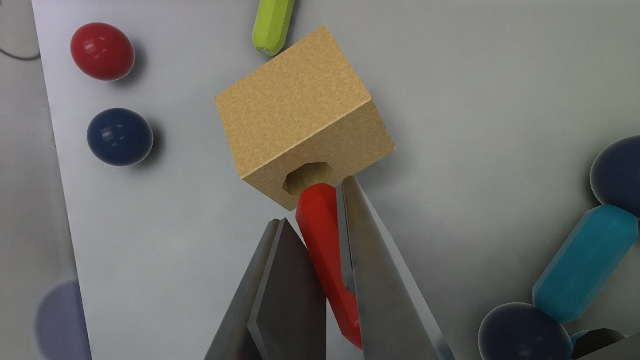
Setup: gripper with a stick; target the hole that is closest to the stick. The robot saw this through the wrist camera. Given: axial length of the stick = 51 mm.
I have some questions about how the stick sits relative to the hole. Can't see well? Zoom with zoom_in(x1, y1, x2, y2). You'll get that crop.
zoom_in(220, 110, 400, 290)
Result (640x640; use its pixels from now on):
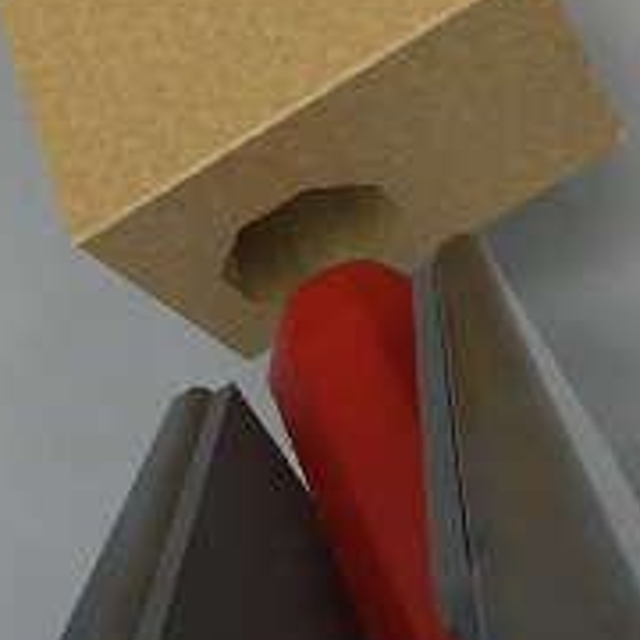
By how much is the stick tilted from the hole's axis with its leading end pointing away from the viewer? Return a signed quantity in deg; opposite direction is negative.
-4
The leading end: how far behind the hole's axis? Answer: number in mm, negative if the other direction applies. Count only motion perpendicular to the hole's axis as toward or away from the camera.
-3.9
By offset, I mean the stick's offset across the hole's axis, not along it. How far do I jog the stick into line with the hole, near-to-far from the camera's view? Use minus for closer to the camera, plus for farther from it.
+3.9 mm
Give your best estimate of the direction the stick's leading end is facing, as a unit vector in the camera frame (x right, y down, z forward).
[-0.37, -0.80, 0.46]
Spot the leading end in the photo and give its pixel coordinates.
(335, 291)
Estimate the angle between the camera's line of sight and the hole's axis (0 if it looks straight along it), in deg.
58
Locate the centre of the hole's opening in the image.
(312, 245)
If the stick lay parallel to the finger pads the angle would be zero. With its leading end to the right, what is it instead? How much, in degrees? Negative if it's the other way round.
0
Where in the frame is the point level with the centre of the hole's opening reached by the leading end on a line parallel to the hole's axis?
(306, 225)
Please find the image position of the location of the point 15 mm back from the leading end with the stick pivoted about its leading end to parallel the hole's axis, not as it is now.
(394, 426)
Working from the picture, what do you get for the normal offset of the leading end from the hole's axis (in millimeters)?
3.9
